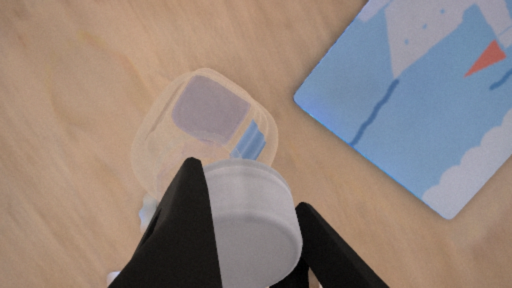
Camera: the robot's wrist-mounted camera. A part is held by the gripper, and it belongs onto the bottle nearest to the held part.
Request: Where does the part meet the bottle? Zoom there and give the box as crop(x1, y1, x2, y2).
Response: crop(160, 0, 440, 280)
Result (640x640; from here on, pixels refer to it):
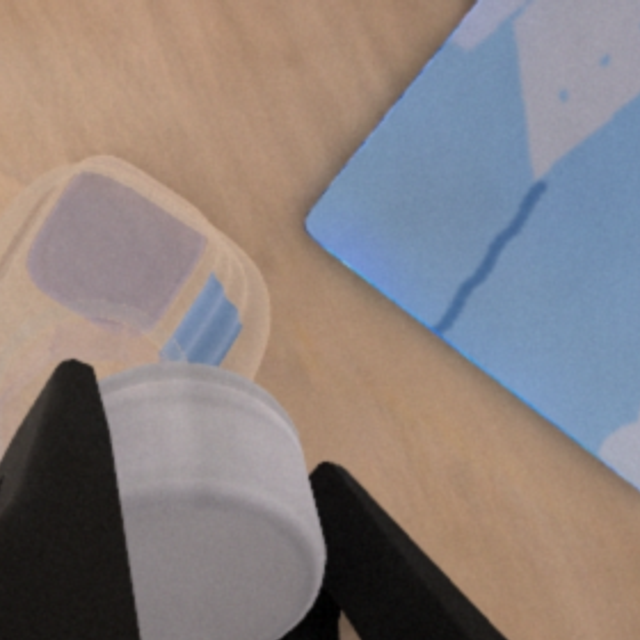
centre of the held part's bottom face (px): (171, 452)
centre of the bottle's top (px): (87, 440)
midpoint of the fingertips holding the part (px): (186, 448)
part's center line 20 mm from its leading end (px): (178, 580)
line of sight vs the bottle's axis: 20°
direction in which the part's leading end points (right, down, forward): [-0.08, -0.58, 0.81]
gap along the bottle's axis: 8.2 mm
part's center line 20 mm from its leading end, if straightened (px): (178, 521)
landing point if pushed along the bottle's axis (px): (169, 430)
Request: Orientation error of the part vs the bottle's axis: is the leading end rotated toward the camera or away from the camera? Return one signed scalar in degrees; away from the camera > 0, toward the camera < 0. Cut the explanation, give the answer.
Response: -22
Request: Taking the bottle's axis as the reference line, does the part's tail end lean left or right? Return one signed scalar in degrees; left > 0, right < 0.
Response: -1
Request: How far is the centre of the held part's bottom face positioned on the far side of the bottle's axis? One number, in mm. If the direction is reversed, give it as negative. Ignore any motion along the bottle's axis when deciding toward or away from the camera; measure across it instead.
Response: -1.8
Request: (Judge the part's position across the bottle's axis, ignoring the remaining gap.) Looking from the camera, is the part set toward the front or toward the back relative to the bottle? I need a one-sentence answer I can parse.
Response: It is set toward the front.
